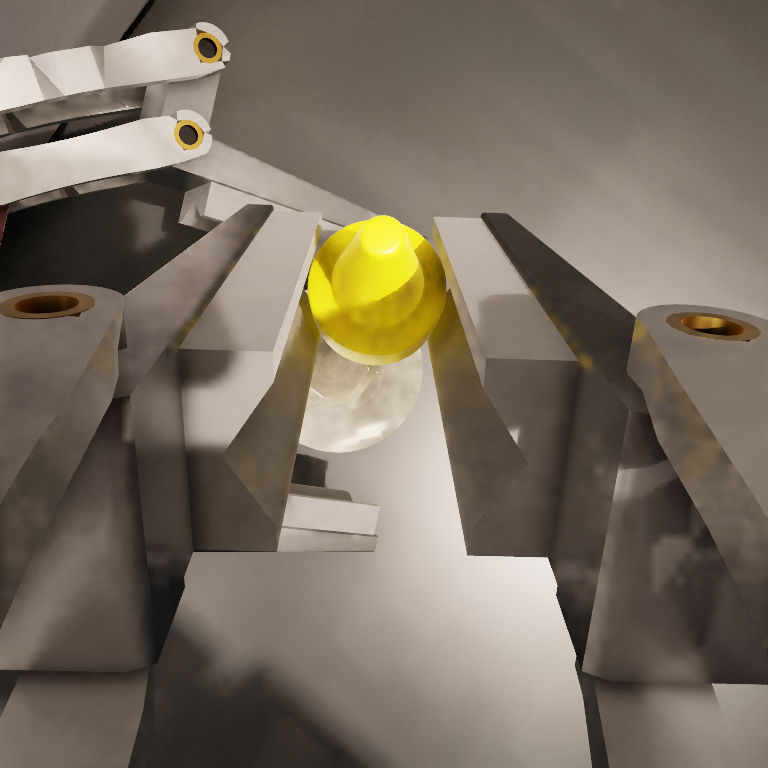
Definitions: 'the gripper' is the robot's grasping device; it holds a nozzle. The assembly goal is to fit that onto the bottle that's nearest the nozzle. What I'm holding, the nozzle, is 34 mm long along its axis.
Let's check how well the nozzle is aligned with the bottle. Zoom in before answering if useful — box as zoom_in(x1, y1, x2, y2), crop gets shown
zoom_in(190, 170, 540, 520)
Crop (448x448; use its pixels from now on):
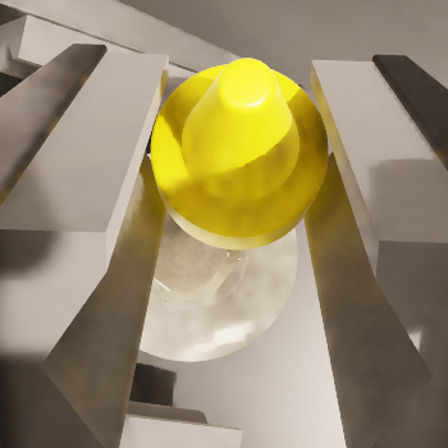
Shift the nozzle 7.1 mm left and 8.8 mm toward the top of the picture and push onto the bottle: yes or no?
No. That move goes the wrong way. Tilt the nozzle's rear end 7° toward the bottom of the picture, pivoting on its leading end. Move the nozzle 7.1 mm left and 8.8 mm toward the bottom of the picture. Then slide it straight on.
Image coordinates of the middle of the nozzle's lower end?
[237, 170]
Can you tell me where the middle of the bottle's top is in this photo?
[181, 243]
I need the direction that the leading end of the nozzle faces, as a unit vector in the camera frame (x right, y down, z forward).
[-0.04, 0.12, 0.99]
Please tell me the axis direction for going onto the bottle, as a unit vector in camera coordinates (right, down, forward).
[-0.03, 0.00, 1.00]
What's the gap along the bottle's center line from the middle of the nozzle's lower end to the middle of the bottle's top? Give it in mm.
Unclear from nearly end-on: roughly 0 to 12 mm. A side view would settle it.
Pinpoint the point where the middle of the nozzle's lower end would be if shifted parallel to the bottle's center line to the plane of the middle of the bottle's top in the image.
[236, 175]
